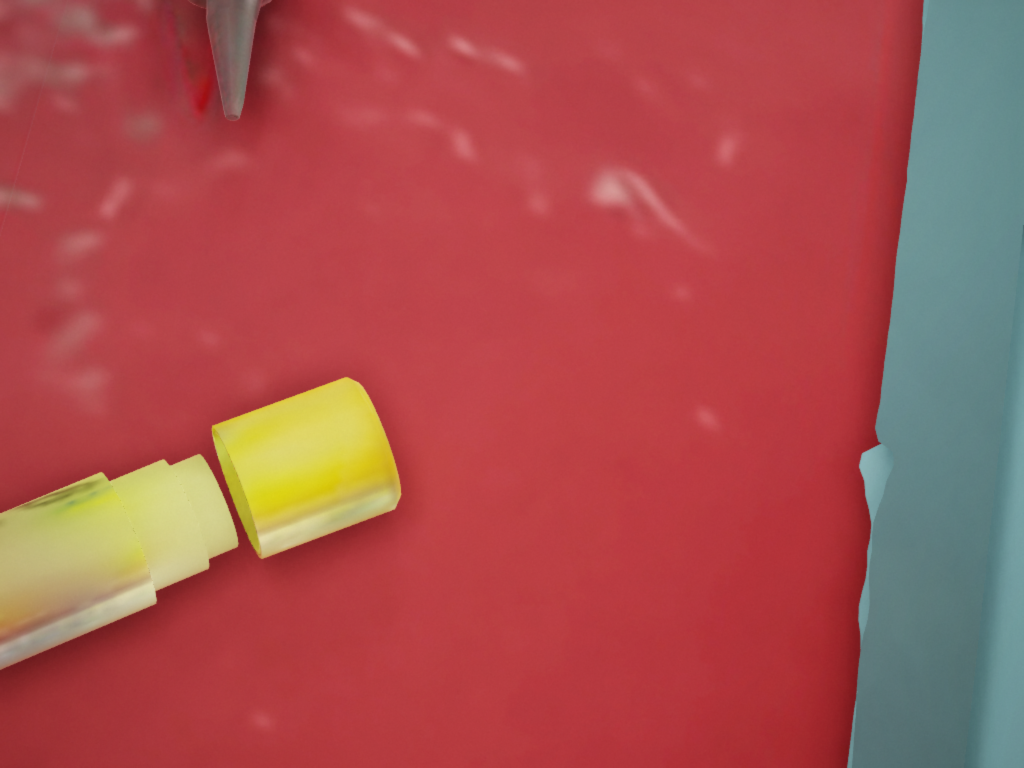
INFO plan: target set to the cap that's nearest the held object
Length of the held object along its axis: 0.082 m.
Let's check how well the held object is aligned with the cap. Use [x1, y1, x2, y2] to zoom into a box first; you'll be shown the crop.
[0, 318, 450, 768]
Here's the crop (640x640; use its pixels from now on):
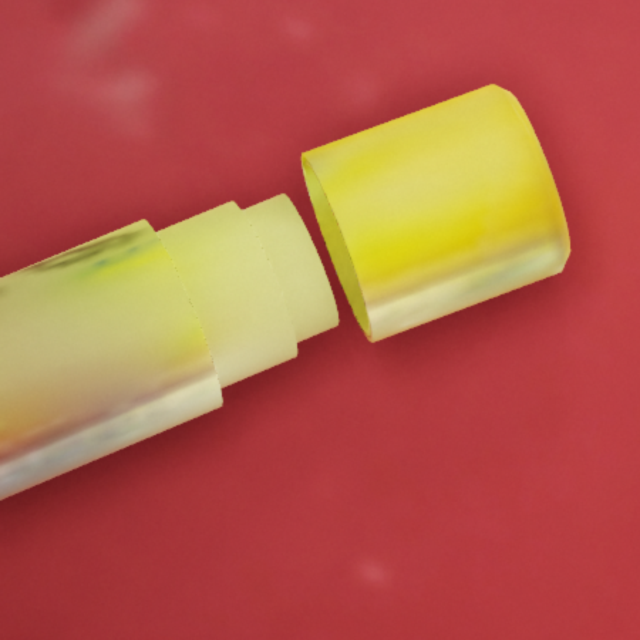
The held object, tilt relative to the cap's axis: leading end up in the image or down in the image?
up
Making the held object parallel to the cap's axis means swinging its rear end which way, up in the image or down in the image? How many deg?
up, 2 deg
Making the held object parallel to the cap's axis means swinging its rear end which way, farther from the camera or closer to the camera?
farther
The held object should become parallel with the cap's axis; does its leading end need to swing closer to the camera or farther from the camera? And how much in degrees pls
closer, 2 deg
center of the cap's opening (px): x=337, y=247
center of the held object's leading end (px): x=309, y=259
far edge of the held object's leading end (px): x=301, y=262
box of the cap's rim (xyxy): [306, 164, 368, 330]
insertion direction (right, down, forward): [0.92, -0.34, 0.19]
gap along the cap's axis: 0.33 cm
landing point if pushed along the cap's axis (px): x=335, y=250
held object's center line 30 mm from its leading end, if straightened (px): x=72, y=347
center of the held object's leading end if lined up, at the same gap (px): x=311, y=257
